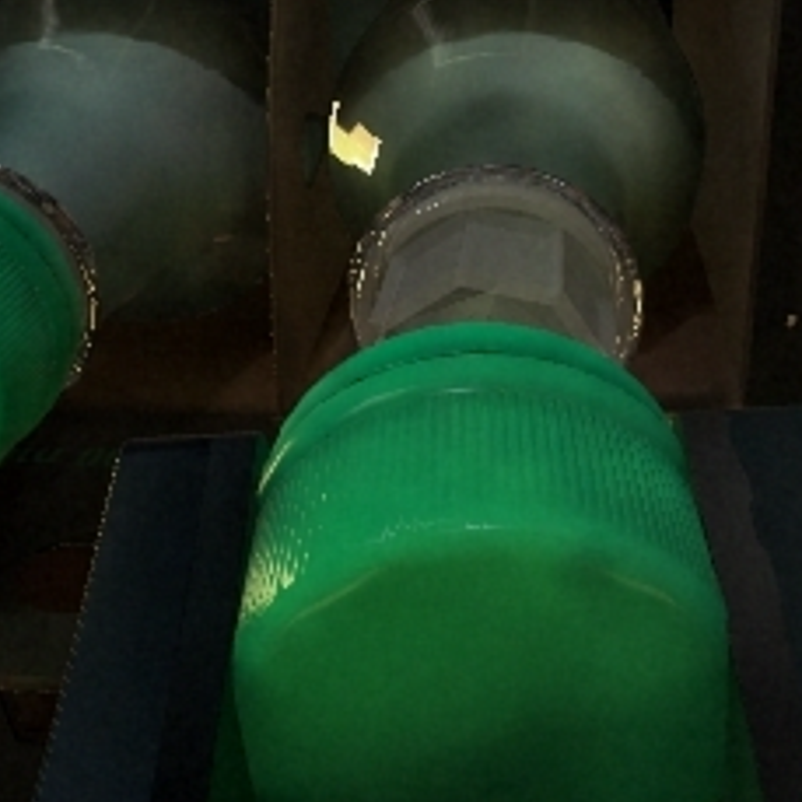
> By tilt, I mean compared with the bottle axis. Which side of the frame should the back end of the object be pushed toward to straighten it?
Left
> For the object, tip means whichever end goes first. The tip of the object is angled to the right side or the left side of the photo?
It is angled to the left side.
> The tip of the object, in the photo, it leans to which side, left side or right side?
left
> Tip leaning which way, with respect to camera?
Toward the camera.
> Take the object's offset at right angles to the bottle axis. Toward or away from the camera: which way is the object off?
Toward the camera
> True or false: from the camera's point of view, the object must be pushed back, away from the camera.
True
